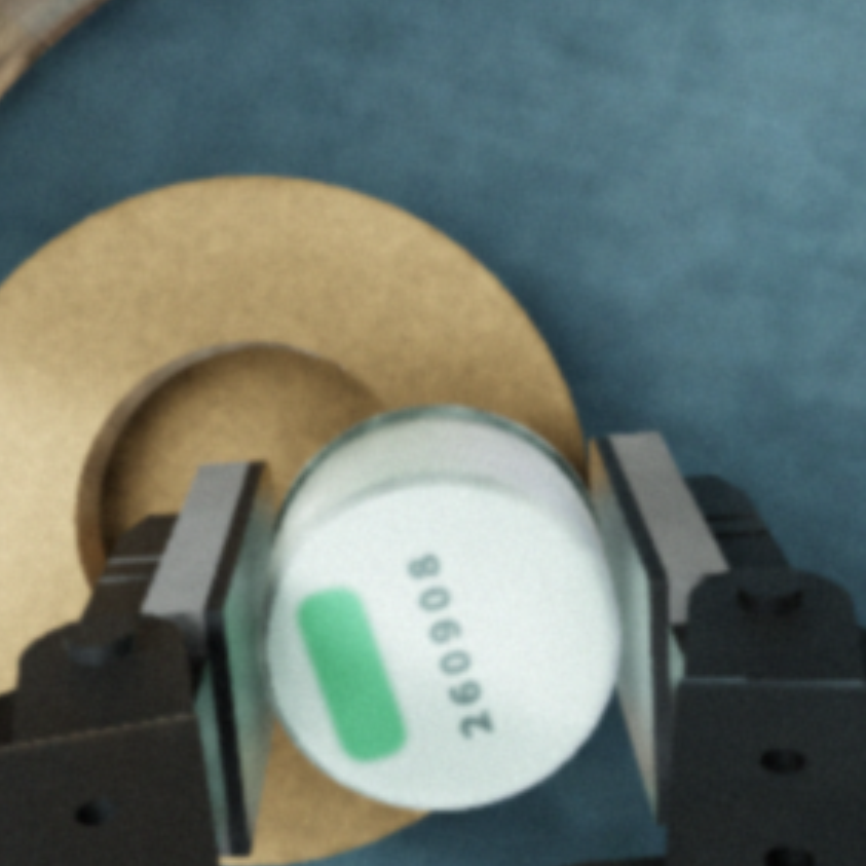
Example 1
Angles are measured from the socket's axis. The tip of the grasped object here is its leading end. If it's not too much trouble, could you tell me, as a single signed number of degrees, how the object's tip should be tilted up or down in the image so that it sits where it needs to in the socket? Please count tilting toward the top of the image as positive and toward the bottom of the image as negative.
-17°
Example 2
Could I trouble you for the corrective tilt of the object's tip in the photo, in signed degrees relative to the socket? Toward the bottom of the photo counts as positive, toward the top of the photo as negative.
+17°
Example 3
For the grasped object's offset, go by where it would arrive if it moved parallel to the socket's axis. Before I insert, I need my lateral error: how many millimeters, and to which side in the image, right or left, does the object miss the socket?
19.8 mm, right
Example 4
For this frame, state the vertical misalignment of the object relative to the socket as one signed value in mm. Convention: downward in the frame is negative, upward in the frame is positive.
-4.5 mm
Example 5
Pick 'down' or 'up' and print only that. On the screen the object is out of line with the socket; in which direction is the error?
down
